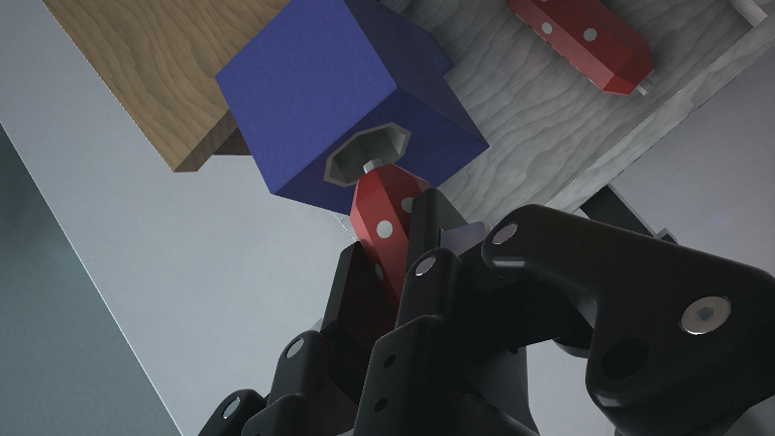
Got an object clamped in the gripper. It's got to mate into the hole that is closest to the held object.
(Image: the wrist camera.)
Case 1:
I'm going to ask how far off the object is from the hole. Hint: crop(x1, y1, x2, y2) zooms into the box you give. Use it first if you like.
crop(240, 40, 460, 260)
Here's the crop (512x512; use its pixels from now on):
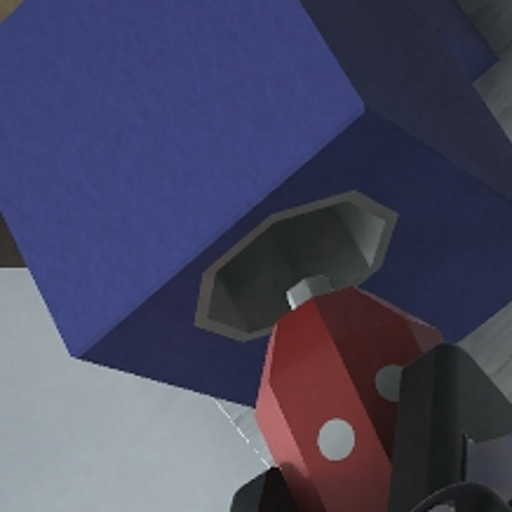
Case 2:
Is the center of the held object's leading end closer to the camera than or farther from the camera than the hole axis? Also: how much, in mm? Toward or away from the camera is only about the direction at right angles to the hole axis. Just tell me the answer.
Closer, 3 mm
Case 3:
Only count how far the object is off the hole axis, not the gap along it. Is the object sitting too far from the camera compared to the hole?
No
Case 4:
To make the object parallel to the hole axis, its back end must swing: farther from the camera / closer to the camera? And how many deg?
Closer, 5°
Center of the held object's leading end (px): (306, 286)
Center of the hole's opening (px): (296, 269)
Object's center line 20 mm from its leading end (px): (374, 432)
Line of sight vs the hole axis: 61°
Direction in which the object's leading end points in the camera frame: [-0.40, -0.86, 0.31]
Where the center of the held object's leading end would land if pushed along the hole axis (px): (290, 259)
